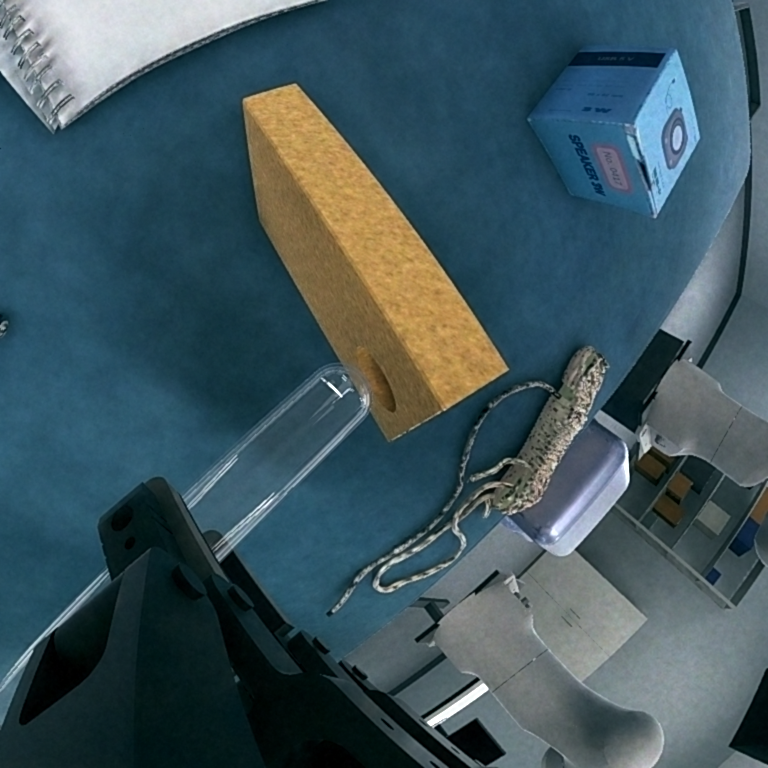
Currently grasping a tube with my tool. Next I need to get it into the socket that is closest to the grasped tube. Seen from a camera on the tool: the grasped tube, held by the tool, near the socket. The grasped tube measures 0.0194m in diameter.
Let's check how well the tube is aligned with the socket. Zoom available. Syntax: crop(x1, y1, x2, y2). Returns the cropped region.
crop(130, 260, 430, 560)
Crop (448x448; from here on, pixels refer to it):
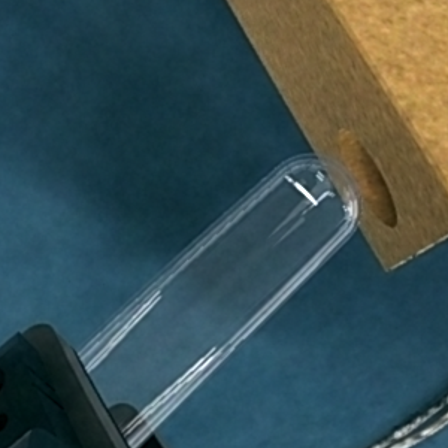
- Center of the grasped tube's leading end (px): (345, 173)
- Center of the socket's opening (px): (366, 179)
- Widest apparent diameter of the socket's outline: 112 px
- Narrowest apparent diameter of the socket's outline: 28 px
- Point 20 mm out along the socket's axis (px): (274, 229)
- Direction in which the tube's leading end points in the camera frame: [0.63, -0.62, 0.47]
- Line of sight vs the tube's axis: 64°
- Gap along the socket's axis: 2.0 mm
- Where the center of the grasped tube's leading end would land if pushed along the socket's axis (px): (353, 168)
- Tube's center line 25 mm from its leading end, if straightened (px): (233, 234)

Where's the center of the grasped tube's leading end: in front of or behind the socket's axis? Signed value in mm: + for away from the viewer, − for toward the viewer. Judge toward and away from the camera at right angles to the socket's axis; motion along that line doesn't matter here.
+5.2

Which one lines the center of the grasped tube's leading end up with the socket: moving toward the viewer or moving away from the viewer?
Toward

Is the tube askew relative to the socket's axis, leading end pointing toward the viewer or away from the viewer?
Away

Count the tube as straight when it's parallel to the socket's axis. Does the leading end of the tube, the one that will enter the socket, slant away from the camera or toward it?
away

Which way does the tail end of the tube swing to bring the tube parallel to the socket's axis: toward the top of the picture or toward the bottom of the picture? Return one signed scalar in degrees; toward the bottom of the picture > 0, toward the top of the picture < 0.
-13

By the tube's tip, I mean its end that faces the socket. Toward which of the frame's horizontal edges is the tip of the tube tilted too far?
Toward the top edge
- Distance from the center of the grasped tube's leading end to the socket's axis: 6.0 mm
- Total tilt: 19°
